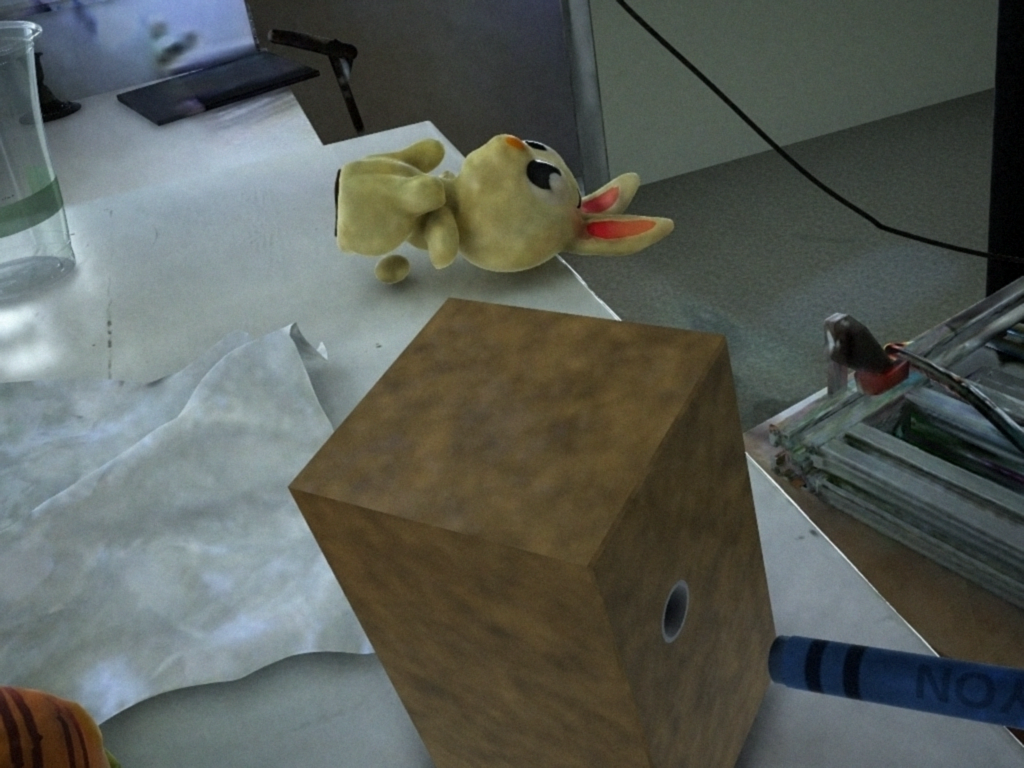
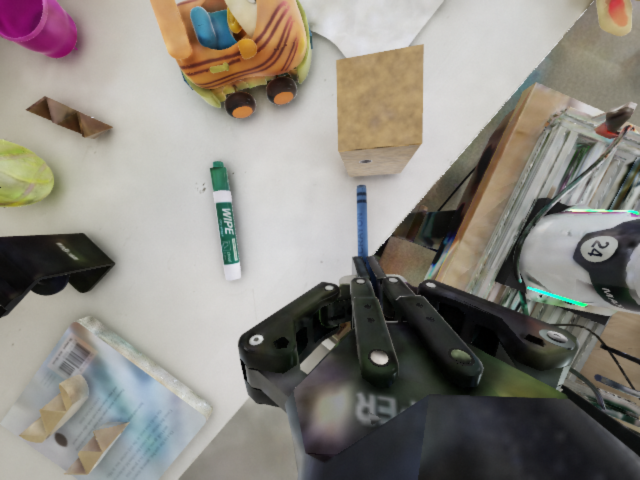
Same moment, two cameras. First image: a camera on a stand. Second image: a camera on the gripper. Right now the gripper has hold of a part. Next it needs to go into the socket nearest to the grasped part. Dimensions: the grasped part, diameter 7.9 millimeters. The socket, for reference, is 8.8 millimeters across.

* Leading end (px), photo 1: (776, 659)
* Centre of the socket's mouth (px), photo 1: (675, 611)
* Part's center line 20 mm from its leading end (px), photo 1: (906, 680)
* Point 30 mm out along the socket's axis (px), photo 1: (857, 661)
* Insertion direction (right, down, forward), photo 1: [-0.84, -0.15, 0.52]
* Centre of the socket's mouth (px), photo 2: (365, 161)
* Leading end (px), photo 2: (361, 185)
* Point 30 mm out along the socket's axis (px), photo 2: (365, 200)
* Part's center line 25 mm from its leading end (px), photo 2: (362, 217)
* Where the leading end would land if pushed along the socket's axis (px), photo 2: (361, 161)
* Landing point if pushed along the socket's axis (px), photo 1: (667, 627)

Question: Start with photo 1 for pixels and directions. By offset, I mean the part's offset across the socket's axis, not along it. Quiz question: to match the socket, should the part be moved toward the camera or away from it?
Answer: Away from it

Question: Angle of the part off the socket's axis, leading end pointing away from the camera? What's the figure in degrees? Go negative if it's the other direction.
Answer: 8

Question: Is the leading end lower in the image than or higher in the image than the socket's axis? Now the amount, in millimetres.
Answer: 2.9 mm lower

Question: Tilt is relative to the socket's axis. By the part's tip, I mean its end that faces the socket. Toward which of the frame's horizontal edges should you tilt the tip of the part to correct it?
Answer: Toward the top edge

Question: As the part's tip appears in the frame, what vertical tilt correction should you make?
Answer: Tip tilted up

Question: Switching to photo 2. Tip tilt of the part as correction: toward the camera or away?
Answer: As correction, the tip should be tilted 10° toward the camera.

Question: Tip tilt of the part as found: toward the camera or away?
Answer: As found, the tip is tilted 10° away from the camera.
